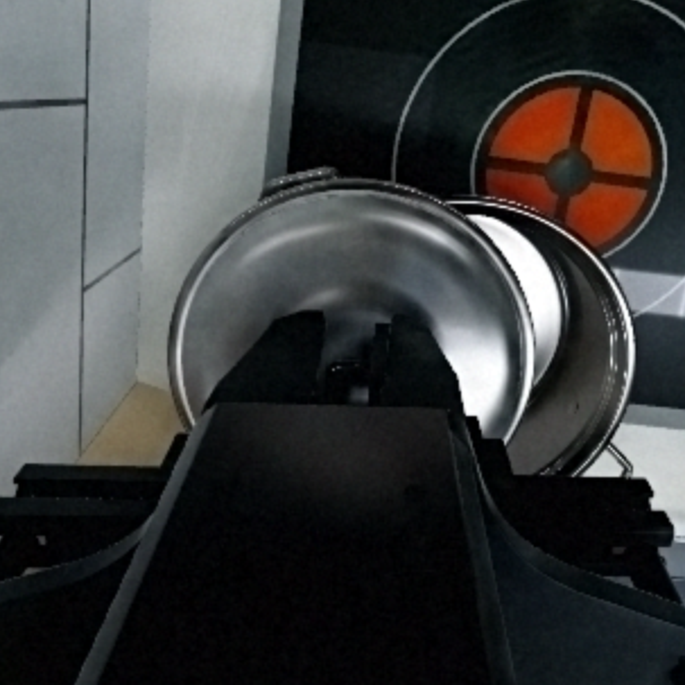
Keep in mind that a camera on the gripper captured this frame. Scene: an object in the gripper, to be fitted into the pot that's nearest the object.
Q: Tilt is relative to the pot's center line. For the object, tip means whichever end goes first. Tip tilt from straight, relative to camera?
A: 5.6° away from the camera.

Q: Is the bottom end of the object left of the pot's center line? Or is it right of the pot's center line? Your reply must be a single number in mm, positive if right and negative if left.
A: -26

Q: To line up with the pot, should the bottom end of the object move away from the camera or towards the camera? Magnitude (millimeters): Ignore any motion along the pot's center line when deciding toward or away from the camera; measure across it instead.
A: Away, 12 mm

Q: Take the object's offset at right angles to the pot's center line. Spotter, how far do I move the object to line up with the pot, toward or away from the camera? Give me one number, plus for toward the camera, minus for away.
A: -12 mm

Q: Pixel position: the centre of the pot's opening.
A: (455, 375)

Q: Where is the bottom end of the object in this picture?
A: (353, 359)

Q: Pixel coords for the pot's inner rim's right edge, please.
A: (626, 357)

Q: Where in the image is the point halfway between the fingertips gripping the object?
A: (351, 359)

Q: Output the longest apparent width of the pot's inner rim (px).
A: 345 px

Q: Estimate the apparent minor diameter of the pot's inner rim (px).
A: 309 px

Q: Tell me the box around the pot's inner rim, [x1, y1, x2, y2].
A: [280, 207, 624, 519]

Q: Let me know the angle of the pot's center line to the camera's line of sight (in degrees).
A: 31.6°

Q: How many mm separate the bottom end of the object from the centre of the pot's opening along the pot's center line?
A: 9 mm

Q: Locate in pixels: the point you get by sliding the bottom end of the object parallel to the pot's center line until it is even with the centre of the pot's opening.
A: (355, 342)

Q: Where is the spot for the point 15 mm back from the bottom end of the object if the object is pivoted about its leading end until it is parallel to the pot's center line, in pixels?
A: (350, 393)

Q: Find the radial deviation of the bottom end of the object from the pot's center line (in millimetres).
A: 29 mm
